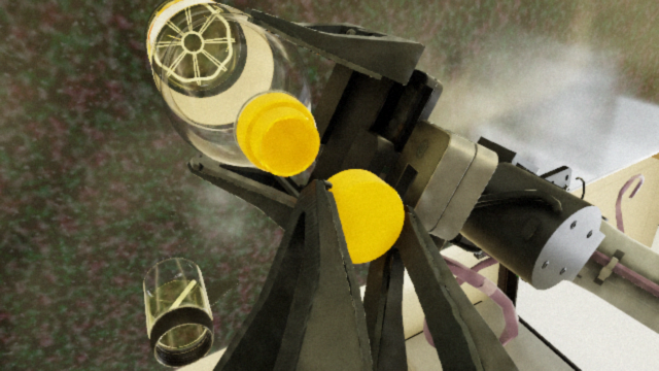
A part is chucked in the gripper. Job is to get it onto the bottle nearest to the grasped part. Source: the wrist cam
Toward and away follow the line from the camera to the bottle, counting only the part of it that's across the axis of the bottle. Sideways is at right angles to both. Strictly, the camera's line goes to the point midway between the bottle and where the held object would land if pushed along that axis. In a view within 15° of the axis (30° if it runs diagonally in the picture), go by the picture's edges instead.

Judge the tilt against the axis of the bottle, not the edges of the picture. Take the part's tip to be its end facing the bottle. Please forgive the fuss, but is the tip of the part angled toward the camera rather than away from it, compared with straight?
No
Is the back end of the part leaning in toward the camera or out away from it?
toward
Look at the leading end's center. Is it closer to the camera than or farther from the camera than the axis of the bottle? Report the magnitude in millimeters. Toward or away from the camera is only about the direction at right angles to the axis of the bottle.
farther, 16.3 mm
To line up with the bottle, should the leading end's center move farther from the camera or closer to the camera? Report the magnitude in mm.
closer, 16.3 mm
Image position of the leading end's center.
(350, 209)
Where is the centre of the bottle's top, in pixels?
(290, 147)
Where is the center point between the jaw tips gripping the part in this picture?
(358, 203)
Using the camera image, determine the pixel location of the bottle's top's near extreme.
(268, 124)
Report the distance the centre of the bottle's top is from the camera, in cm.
16.0 cm
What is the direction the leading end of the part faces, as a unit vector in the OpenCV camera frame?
[-0.35, -0.34, 0.88]
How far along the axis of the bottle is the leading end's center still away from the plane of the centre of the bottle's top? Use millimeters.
31.5 mm
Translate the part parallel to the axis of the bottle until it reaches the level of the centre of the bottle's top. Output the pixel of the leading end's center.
(315, 172)
